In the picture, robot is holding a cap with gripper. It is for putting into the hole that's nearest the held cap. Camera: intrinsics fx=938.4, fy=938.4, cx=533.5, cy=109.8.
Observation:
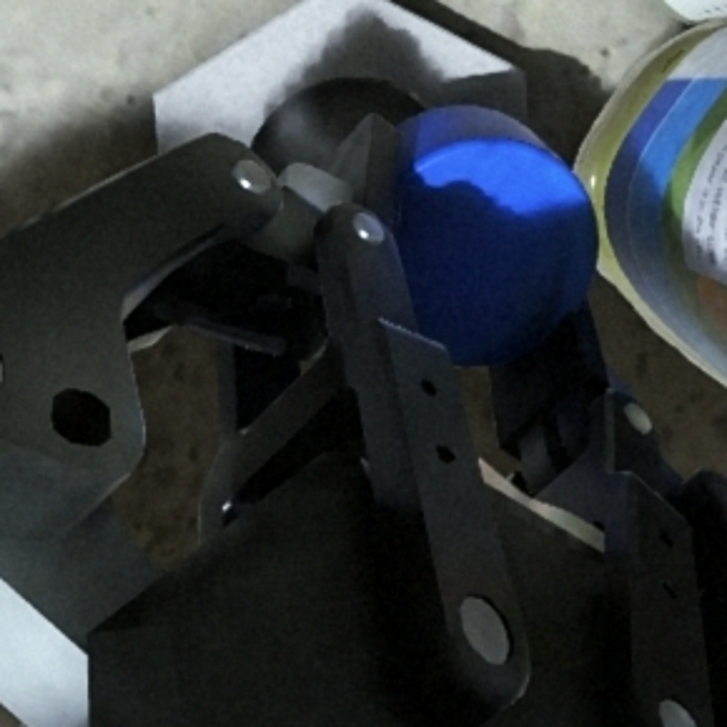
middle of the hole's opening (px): x=356, y=187
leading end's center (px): x=456, y=208
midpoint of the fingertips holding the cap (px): x=448, y=220
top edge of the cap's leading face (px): x=460, y=103
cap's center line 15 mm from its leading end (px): x=472, y=235
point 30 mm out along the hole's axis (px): x=373, y=204
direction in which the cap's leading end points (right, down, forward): [-0.27, -0.24, 0.93]
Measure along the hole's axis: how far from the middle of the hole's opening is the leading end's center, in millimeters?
Hard to tell when looking along the axis: roughly 4 to 25 mm. A side view would settle it.
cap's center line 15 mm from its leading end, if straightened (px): x=472, y=218
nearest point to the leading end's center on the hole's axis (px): x=366, y=197
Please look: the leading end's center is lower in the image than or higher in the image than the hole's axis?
lower
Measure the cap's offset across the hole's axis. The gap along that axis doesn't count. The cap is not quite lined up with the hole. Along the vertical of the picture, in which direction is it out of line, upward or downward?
Downward
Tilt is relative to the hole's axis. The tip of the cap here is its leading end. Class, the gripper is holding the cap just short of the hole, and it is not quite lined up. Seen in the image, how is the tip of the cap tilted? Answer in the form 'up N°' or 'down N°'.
up 12°
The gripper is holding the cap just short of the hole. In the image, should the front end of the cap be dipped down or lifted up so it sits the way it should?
down
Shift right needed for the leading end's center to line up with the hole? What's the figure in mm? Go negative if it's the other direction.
-17
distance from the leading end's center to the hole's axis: 18 mm
